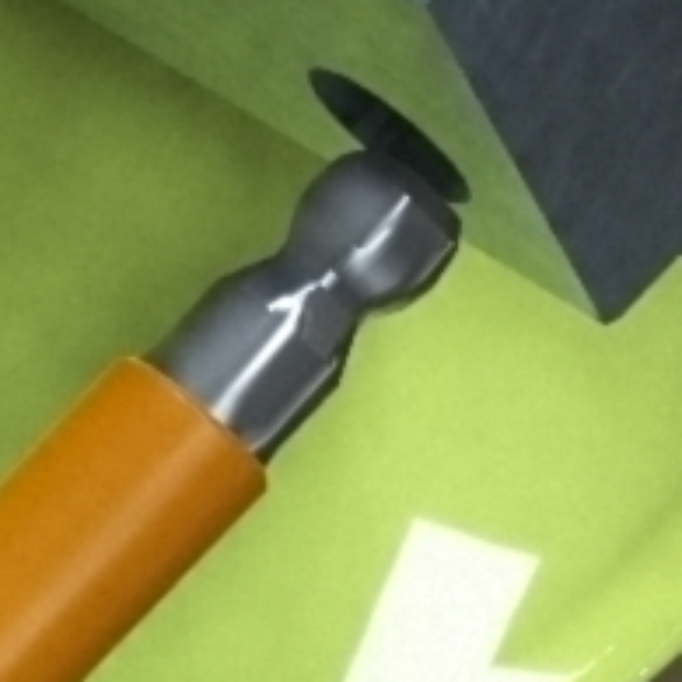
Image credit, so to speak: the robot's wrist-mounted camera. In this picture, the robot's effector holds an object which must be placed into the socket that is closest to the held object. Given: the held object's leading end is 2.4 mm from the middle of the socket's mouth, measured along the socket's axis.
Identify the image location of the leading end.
(415, 188)

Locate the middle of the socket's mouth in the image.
(388, 136)

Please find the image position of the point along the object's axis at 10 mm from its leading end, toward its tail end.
(227, 385)

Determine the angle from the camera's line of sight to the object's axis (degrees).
78

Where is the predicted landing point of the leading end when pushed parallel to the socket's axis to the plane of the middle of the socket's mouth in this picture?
(461, 139)

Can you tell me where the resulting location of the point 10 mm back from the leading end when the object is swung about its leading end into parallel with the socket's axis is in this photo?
(230, 388)

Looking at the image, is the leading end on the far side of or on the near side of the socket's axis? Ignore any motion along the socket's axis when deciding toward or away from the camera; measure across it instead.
Near side

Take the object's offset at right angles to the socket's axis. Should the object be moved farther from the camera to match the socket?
Yes

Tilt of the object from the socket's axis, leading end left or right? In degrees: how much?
1° right

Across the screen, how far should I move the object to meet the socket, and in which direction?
2.1 mm to the left

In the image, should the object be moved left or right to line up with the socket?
Left
